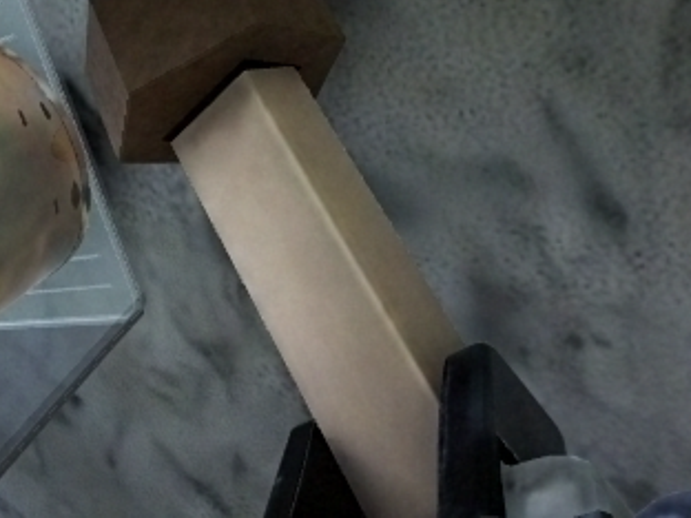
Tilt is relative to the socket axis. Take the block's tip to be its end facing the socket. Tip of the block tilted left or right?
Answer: Left
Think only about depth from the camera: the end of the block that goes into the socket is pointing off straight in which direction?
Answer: Toward the camera
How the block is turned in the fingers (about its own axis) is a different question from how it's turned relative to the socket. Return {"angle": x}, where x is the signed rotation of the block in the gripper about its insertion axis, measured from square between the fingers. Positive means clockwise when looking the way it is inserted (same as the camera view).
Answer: {"angle": -12}
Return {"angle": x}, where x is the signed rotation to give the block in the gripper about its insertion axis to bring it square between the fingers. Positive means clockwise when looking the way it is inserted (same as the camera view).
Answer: {"angle": 12}
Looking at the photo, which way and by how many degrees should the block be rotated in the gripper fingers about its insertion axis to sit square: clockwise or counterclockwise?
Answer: clockwise, 12°
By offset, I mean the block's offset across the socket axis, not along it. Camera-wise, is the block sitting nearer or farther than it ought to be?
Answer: nearer
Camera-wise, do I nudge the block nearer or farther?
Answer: farther
